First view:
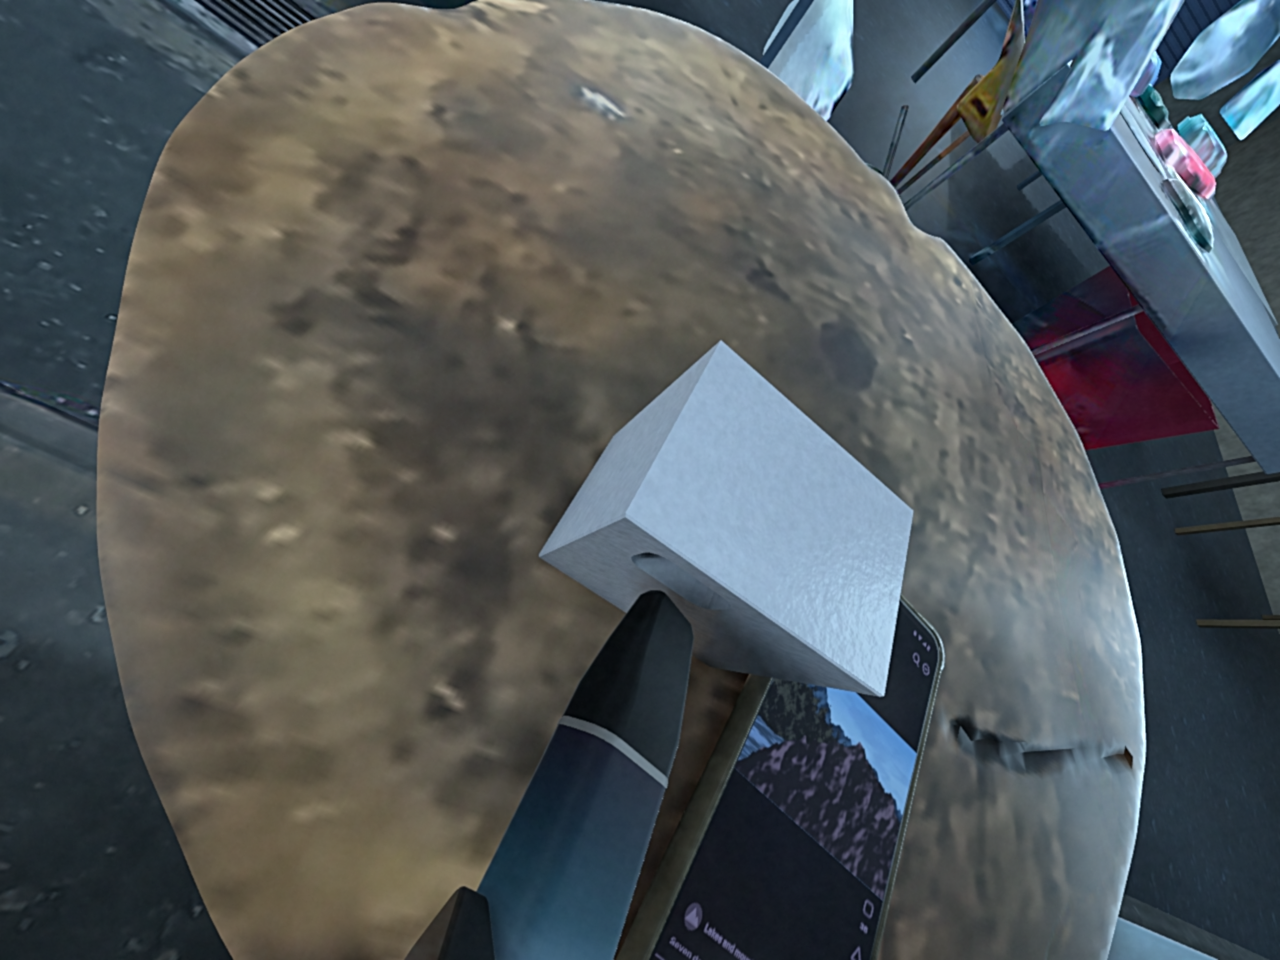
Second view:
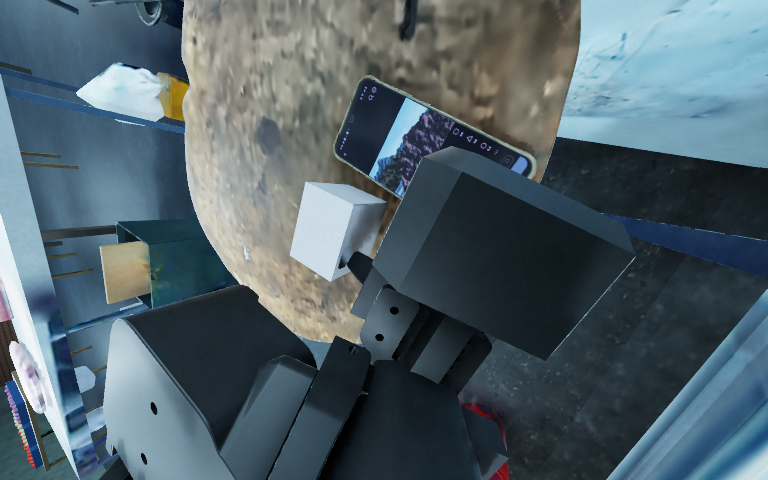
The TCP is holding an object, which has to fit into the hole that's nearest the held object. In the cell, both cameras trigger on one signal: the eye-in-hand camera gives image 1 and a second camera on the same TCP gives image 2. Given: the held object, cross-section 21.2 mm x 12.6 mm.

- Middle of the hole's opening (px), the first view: (680, 582)
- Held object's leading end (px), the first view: (670, 609)
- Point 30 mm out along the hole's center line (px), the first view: (613, 736)
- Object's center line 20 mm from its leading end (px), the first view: (631, 708)
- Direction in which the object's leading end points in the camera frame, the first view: [0.38, -0.67, 0.63]
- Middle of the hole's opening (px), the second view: (345, 257)
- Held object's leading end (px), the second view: (351, 258)
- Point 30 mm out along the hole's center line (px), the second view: (374, 274)
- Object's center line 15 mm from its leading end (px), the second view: (364, 268)
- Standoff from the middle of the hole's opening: 5.2 mm
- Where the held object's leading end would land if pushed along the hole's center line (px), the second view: (347, 255)
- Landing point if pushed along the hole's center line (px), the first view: (680, 586)
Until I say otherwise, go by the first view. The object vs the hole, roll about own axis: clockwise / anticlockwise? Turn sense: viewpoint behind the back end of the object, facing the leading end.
Clockwise
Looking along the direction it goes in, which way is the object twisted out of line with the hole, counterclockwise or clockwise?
It's twisted 21° clockwise out of line.
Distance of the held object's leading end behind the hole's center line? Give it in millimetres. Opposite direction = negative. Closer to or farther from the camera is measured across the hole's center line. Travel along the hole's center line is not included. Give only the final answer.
2.4
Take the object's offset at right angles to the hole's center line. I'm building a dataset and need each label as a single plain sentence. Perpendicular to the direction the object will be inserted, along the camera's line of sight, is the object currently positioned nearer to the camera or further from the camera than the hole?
It is positioned further from the camera.
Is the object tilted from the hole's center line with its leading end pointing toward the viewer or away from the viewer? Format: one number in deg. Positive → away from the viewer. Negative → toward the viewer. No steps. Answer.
11
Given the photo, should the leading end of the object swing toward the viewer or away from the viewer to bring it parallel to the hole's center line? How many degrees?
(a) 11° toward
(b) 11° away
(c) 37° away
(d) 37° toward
a
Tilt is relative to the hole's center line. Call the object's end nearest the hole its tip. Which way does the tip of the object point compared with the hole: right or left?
Left
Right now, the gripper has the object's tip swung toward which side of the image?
Left
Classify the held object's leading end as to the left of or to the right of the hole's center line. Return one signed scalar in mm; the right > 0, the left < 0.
0.3
